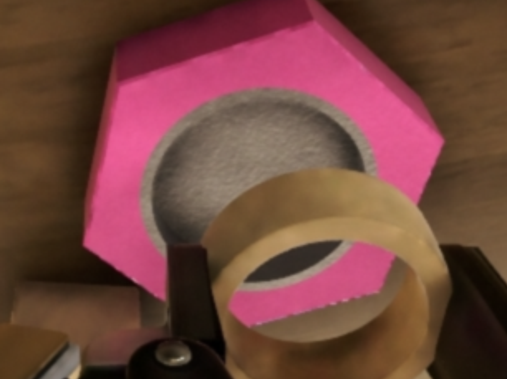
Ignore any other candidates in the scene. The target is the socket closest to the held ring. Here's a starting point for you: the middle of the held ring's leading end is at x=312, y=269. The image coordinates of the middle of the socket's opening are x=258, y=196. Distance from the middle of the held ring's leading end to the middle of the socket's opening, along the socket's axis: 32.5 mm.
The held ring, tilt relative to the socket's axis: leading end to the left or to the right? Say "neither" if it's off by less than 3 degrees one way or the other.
neither

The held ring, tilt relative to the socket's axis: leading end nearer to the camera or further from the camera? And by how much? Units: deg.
nearer, 0.4 degrees
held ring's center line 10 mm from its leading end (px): x=321, y=305

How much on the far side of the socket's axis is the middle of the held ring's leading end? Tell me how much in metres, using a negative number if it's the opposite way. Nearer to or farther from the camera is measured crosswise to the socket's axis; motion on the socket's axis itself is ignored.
-0.0038
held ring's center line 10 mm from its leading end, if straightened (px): x=322, y=305
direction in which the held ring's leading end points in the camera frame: [-0.01, -0.59, 0.81]
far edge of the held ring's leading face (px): x=332, y=354
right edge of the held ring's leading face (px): x=432, y=240
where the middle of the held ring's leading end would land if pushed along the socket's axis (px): x=285, y=173
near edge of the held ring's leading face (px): x=288, y=170
